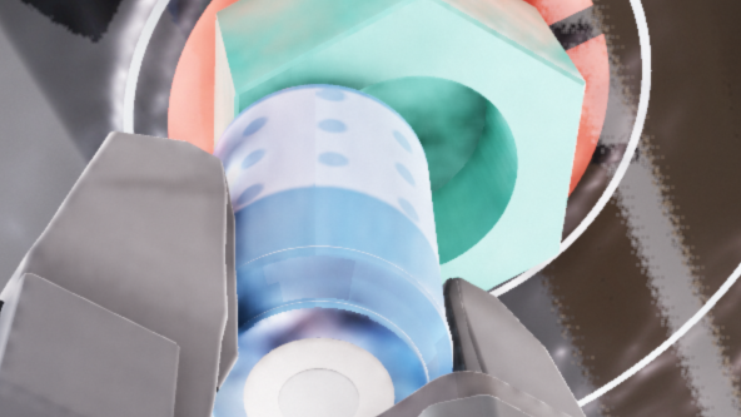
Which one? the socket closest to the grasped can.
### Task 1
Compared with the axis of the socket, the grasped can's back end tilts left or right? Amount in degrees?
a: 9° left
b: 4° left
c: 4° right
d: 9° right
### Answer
a
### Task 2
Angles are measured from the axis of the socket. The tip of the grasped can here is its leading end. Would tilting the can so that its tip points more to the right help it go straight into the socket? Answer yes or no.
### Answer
no
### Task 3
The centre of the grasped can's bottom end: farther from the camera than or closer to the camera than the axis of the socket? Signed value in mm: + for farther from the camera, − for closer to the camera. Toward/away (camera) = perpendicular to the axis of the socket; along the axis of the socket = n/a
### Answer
-5.5
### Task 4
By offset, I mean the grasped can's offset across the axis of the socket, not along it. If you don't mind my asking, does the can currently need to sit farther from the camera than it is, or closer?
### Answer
farther
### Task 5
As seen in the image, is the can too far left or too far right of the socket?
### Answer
Too far left
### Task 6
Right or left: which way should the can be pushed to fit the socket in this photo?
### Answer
It should be pushed to the right.
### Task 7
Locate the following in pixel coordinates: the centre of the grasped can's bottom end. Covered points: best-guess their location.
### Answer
[319, 176]
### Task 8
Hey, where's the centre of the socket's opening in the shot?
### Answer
[406, 179]
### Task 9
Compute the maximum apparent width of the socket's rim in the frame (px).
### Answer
229 px
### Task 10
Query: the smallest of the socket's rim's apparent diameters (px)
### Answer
192 px
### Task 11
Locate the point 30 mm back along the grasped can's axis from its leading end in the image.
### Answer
[319, 363]
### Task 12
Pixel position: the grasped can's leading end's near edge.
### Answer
[284, 83]
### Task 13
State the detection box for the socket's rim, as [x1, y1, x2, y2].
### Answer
[293, 75, 517, 274]
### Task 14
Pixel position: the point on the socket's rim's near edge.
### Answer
[374, 83]
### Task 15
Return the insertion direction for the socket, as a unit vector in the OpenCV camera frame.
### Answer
[-0.16, -0.52, 0.84]
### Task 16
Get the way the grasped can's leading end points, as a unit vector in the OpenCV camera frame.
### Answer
[-0.01, -0.54, 0.84]
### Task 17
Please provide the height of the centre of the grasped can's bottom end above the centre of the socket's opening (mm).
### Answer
2.7 mm
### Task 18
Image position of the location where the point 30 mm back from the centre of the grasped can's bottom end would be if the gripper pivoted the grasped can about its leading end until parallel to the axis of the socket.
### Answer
[375, 358]
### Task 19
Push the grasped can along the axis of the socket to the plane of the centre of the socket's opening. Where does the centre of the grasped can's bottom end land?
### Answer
[314, 163]
